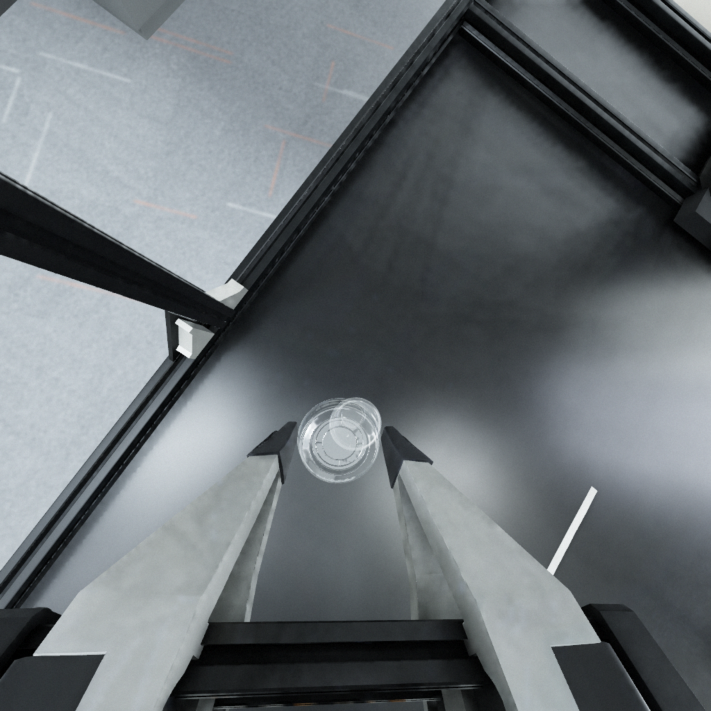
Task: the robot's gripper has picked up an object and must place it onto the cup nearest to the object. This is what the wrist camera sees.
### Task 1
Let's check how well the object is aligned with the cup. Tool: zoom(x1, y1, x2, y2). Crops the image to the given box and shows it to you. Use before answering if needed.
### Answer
zoom(270, 350, 440, 520)
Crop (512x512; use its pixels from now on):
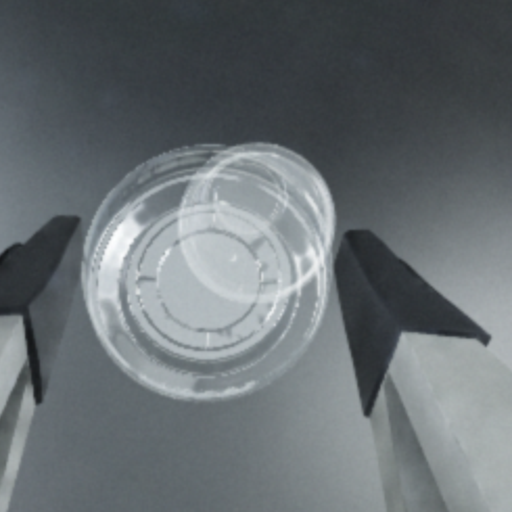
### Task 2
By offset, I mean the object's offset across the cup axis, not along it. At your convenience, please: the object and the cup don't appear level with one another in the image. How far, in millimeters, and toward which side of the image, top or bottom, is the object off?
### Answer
Toward the top, 6.3 mm
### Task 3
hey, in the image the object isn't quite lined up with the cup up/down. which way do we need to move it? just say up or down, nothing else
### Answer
down
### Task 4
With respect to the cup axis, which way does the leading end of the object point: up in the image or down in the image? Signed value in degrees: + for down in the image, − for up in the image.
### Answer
-7
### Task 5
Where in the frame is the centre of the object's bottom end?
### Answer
(208, 269)
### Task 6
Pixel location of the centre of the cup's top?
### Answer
(257, 223)
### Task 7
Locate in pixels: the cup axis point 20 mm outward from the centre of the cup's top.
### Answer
(265, 244)
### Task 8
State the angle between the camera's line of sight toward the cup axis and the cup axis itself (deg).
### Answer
15°
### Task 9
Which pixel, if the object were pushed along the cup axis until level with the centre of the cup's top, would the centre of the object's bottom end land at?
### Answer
(202, 201)
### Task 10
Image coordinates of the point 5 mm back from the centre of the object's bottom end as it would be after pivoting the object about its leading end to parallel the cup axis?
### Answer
(209, 278)
